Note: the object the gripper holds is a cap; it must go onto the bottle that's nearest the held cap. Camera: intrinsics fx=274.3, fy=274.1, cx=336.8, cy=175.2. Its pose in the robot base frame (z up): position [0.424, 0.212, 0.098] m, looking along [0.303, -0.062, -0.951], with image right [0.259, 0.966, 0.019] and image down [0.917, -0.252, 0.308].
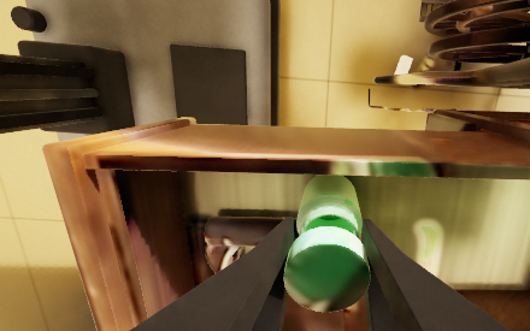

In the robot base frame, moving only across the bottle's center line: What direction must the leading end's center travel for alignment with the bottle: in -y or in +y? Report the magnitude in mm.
+y, 1 mm
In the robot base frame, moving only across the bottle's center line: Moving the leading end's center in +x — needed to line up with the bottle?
No
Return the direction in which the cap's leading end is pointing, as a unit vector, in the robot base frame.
[-0.06, 0.01, -1.00]
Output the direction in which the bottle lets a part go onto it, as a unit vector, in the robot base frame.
[0.00, 0.00, -1.00]
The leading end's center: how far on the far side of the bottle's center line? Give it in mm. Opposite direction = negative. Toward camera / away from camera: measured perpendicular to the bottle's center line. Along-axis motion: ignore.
2
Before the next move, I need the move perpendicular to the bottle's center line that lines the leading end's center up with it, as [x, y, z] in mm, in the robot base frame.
[-1.8, 1.1, 0.0]
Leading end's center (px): [327, 259]
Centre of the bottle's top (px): [329, 240]
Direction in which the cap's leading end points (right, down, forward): [-0.03, -0.36, 0.93]
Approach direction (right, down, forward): [-0.02, -0.31, 0.95]
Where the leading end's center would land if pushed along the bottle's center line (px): [327, 244]
